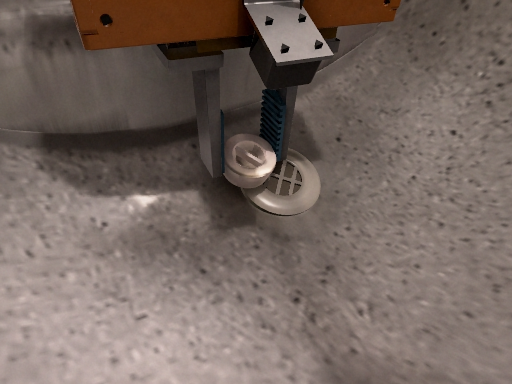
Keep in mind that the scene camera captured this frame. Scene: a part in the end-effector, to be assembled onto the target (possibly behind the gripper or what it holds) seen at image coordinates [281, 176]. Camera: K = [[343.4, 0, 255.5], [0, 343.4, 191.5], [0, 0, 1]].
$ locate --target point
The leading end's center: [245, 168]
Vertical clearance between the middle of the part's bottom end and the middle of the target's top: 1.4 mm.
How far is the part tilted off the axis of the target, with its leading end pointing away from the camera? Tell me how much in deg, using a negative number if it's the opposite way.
+1

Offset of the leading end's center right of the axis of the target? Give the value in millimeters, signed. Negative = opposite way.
-25.0

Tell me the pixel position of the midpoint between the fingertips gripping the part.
[244, 157]

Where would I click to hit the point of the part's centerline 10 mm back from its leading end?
[247, 160]

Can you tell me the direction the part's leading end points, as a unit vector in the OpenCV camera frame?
[-0.20, 0.51, 0.84]

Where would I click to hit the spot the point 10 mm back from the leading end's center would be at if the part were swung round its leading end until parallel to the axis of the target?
[247, 159]

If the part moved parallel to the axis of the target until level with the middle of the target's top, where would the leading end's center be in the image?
[244, 170]

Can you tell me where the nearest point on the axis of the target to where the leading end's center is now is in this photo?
[282, 175]
